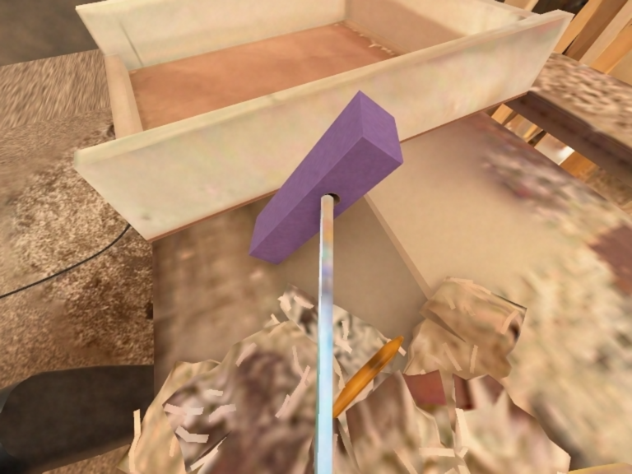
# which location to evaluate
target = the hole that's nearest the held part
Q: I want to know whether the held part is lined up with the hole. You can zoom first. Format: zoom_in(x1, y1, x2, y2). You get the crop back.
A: zoom_in(280, 150, 380, 250)
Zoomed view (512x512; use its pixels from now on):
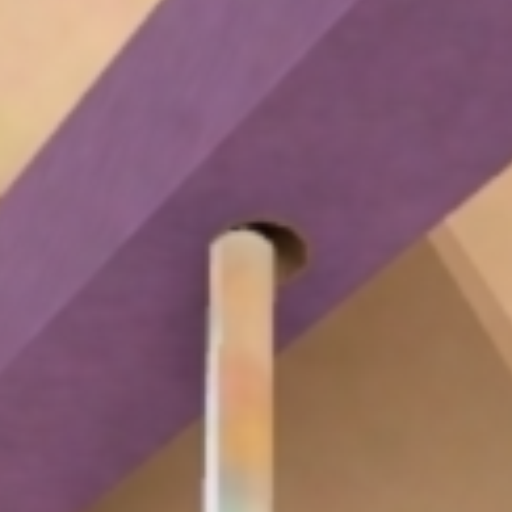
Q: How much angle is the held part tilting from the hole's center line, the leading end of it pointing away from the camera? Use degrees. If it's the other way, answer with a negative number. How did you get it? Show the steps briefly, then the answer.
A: Leading end at (242, 238)
20 mm back along its center line: (239, 410)
If it were straight, that would be at (236, 397)
The difference has a component of 14.4 px away from the camera
At about 6.36 px/mm, that's 14.4 / 6.36 = 2.3 mm
Its back end leans asin(2.3 / 20) = 7° that way, so its leading end points towards the camera
Answer: -7
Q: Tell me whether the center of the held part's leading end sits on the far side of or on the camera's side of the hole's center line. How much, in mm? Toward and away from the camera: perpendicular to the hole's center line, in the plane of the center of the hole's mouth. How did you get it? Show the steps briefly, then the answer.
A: Leading end at (242, 238), hole at (260, 253)
Gap along the axis ≈ 0.6 mm
Pushed straight in, it lands at (242, 234)
Its miss has a component of 19.0 px towards the camera
Scale that way ≈ 6.77 px/mm
Offset = 19.0 / 6.77 = 2.8 mm
Answer: camera's side, 2.8 mm
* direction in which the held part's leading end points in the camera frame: [0.03, -0.88, 0.47]
